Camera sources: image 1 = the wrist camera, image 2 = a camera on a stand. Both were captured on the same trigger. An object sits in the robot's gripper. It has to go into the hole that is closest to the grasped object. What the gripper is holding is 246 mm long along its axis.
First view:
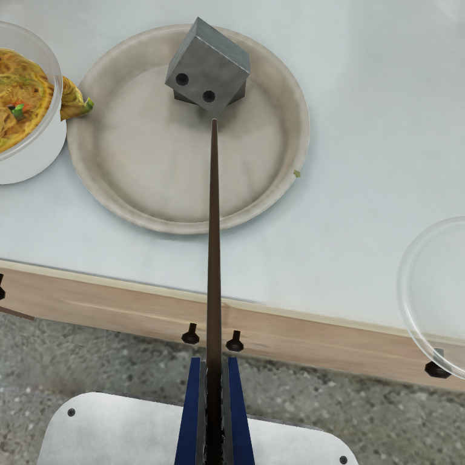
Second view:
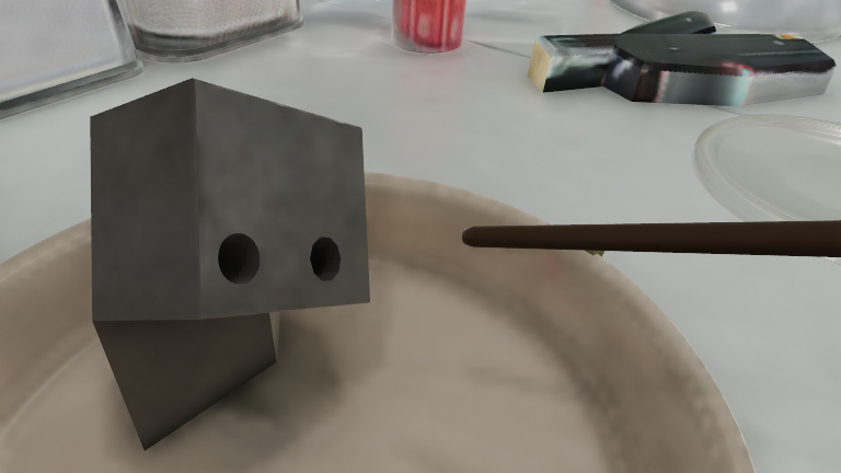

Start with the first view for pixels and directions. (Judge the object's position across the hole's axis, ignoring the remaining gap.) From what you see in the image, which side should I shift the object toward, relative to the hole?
The left
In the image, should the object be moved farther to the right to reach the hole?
No
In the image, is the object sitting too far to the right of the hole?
Yes
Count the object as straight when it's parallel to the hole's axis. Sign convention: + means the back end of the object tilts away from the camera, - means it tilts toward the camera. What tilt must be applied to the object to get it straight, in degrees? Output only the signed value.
-7
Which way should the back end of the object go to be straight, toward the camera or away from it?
Toward the camera, by 7°.
